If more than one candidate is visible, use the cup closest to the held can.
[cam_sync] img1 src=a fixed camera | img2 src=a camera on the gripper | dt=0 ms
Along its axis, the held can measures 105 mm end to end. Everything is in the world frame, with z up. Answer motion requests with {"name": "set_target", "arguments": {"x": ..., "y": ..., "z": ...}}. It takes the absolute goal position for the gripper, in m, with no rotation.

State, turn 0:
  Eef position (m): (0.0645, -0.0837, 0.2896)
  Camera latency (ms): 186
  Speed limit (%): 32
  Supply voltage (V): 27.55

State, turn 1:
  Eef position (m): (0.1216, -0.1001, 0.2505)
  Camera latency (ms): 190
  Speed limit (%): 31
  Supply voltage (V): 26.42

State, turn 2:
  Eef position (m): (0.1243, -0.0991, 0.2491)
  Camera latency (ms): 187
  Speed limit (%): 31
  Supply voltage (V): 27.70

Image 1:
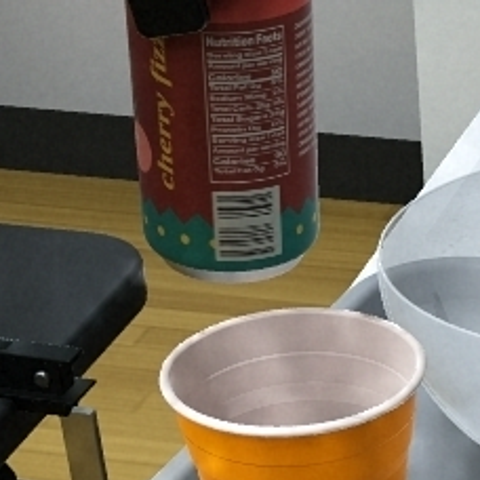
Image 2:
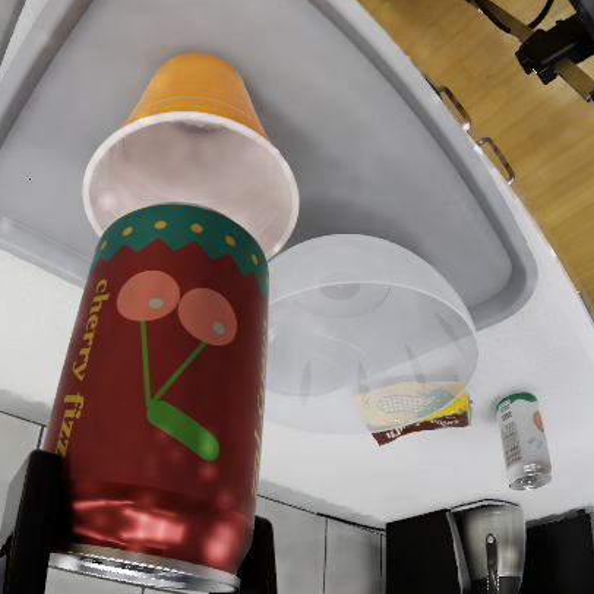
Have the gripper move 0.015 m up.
{"name": "set_target", "arguments": {"x": 0.1243, "y": -0.0991, "z": 0.2641}}
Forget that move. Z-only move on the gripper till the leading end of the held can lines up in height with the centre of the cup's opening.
{"name": "set_target", "arguments": {"x": 0.1243, "y": -0.0991, "z": 0.2041}}
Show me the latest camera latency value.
187 ms
